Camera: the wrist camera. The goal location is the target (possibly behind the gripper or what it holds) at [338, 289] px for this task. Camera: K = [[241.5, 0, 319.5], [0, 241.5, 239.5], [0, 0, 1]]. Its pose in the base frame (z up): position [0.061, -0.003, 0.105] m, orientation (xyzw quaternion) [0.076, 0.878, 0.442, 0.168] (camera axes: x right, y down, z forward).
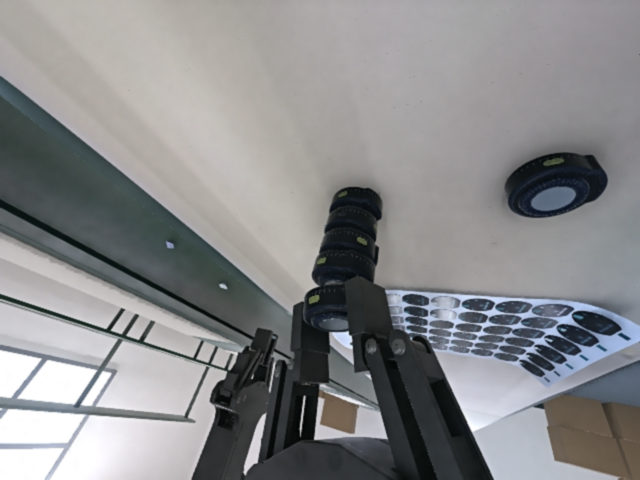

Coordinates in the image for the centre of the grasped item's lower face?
(337, 298)
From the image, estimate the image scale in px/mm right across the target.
2.1
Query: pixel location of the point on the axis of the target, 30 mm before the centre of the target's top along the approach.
(325, 356)
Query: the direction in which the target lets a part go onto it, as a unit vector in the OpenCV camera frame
[0.23, -0.80, 0.55]
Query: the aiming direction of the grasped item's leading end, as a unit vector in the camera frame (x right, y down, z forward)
[0.03, -0.78, 0.62]
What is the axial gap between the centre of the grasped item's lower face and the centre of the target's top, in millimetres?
5.1 mm
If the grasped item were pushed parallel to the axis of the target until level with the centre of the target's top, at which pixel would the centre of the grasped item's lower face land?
(339, 288)
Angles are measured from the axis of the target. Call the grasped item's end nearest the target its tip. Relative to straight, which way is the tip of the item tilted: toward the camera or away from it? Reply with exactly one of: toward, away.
away
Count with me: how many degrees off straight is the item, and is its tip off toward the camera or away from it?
4 degrees, away from the camera.
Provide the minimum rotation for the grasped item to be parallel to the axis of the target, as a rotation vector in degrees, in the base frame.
[-1, 12, 0]
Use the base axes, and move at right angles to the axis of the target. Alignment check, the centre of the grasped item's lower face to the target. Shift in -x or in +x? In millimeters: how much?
+x, 0.7 mm
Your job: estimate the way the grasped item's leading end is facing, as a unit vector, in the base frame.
[0.21, 0.01, -0.98]
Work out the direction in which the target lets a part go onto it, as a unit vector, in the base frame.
[0.00, 0.00, -1.00]
